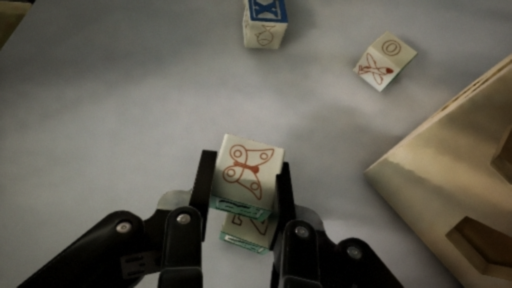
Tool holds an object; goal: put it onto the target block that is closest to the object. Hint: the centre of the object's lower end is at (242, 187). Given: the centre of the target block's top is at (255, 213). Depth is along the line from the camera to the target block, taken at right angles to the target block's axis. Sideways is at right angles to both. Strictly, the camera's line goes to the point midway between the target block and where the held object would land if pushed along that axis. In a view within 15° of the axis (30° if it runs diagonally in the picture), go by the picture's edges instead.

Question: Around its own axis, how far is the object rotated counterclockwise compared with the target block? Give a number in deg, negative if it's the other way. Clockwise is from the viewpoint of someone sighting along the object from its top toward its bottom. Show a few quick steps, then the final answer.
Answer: Across its bottom, its midline runs from (215, 180) to (268, 194)
Matched to the target block, that would run from (216, 178) to (267, 196)
So it's rolled about 5° counterclockwise
So: +5

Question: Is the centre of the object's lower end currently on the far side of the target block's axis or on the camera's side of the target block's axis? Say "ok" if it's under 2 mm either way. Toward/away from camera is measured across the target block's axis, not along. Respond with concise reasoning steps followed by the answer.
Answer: Bottom at (242, 187), target block at (255, 213)
Gap along the axis ≈ 5.7 mm
Pushed straight on, it lands at (241, 190)
Its miss has a component of 13.8 px away from the camera
Scale that way ≈ 1.77 px/mm
Offset = 13.8 / 1.77 = 7.8 mm
So: far side

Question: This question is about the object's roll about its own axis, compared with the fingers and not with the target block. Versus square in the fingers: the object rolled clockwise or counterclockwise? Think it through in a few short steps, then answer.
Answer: Across its bottom, its midline runs from (215, 180) to (268, 194)
Square in the fingers, that would run from (214, 183) to (269, 191)
So it's rolled about 8° clockwise
So: clockwise

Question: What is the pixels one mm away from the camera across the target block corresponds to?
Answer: 1.8

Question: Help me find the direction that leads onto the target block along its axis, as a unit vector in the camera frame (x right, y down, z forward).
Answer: [-0.15, 0.43, 0.89]

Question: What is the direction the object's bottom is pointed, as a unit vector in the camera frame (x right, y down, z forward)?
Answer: [-0.15, 0.39, 0.91]

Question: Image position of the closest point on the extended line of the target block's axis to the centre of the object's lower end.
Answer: (257, 211)

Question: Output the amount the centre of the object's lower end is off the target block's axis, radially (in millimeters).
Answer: 15.0 mm
